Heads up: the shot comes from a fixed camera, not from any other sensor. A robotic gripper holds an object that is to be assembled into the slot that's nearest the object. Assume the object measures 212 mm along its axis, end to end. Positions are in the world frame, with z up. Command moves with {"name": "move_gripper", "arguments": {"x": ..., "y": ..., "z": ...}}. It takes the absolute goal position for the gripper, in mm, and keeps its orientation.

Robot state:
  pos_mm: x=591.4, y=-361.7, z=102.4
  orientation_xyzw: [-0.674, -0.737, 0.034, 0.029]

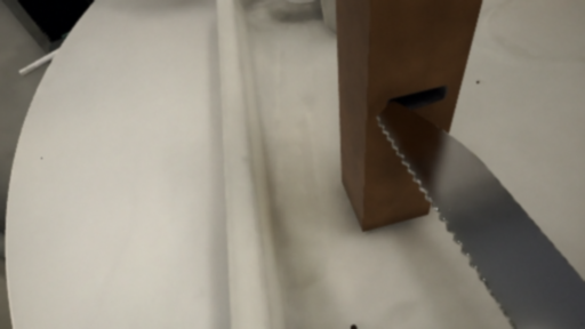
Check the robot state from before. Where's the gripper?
x=591.4, y=-361.7, z=102.4
